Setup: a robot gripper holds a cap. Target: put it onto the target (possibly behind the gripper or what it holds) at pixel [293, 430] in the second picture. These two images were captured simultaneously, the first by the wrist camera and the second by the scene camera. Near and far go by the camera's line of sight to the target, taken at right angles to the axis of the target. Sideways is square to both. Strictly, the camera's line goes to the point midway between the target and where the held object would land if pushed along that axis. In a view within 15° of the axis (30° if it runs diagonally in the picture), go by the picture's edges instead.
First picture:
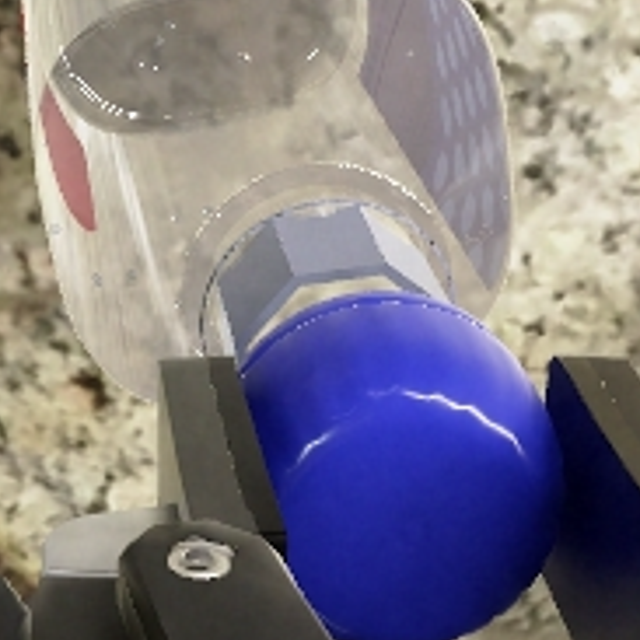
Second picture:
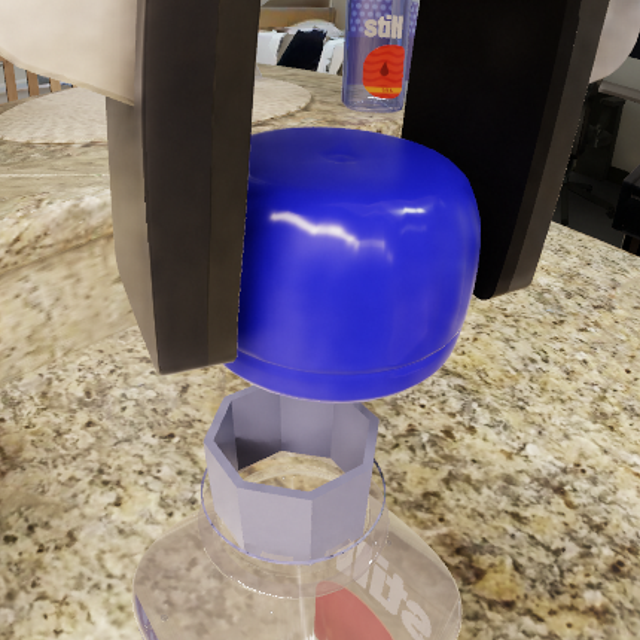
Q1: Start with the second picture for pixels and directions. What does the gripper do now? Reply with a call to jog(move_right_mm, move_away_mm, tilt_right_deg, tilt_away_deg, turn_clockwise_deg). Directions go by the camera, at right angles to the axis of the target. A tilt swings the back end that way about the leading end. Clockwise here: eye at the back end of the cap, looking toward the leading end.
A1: jog(-4.1, 3.2, -2, 1, 0)
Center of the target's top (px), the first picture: (347, 369)
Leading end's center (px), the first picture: (368, 427)
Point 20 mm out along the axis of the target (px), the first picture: (382, 459)
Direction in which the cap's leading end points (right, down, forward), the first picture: [-0.02, -0.40, 0.92]
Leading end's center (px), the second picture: (327, 320)
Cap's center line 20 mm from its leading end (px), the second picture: (340, 160)
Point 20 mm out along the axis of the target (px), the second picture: (293, 317)
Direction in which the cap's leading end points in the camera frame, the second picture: [-0.07, 0.82, 0.56]
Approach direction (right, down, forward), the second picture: [-0.04, 0.84, 0.54]
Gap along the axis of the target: 21.8 mm
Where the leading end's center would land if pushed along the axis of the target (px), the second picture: (321, 446)
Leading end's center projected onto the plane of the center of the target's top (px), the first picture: (330, 331)
